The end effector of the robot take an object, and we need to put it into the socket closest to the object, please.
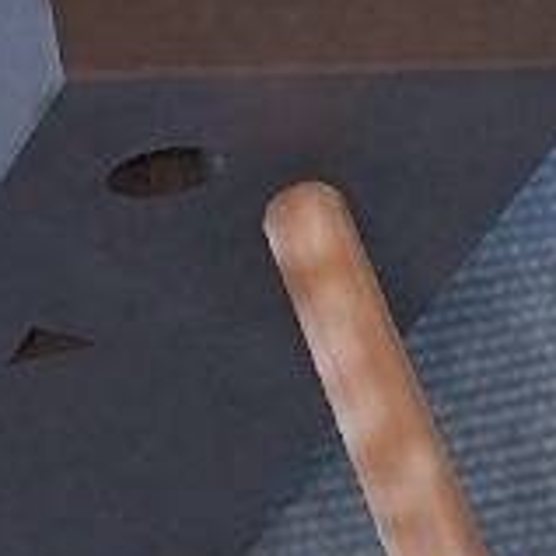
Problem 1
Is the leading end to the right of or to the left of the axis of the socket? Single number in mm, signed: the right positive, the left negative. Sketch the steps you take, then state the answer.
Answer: Leading end at (298, 197), socket at (163, 172)
Gap along the axis ≈ 2.6 mm
Pushed straight in, it lands at (291, 163)
Its miss has a component of 127.3 px to the right
Scale that way ≈ 14.87 px/mm
Offset = 127.3 / 14.87 = 8.6 mm
=> 8.6
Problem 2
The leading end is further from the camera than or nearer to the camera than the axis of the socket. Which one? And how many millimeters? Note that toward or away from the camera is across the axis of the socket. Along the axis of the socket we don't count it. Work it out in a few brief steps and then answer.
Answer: Leading end at (298, 197), socket at (163, 172)
Gap along the axis ≈ 2.6 mm
Pushed straight in, it lands at (291, 163)
Its miss has a component of 14.3 px further from the camera
Scale that way ≈ 5.83 px/mm
Offset = 14.3 / 5.83 = 2.5 mm
=> further, 2.5 mm
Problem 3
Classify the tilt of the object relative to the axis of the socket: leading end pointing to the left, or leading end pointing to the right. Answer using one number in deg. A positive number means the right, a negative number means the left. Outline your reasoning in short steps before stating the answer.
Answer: Leading end at (298, 197)
20 mm back along its center line: (392, 440)
If it were straight, that would be at (351, 471)
The difference has a component of 45.6 px to the right
At about 15.16 px/mm, that's 45.6 / 15.16 = 3.0 mm
Its tail end leans asin(3.0 / 20) = 9° that way, so its leading end points to the left
=> -9
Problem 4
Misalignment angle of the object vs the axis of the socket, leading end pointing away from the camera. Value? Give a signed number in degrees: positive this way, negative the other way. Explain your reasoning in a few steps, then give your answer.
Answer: If it were straight, the object would be seen about 67° from end-on
It's seen about 59° from end-on
Its tail end leans 67 - 59 = 8° nearer to the camera, so its leading end points further from the camera
=> 8
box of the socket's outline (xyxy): [105, 147, 222, 198]
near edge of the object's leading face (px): (293, 175)
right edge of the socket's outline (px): (222, 161)
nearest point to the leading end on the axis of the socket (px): (170, 207)
